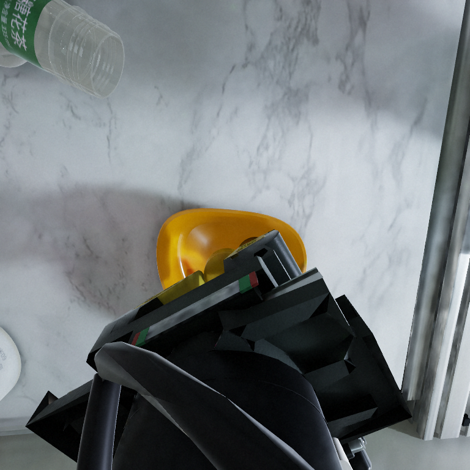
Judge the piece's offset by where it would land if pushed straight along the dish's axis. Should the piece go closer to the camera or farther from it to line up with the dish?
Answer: Farther

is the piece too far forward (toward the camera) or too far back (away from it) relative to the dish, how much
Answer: too far forward, 6.9 mm

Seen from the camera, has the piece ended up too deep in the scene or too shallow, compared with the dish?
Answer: Too shallow

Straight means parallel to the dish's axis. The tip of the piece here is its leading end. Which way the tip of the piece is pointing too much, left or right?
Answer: It points too much to the right.

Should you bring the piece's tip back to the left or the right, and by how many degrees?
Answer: The left, 5°

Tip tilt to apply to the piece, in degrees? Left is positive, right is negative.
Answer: +5°
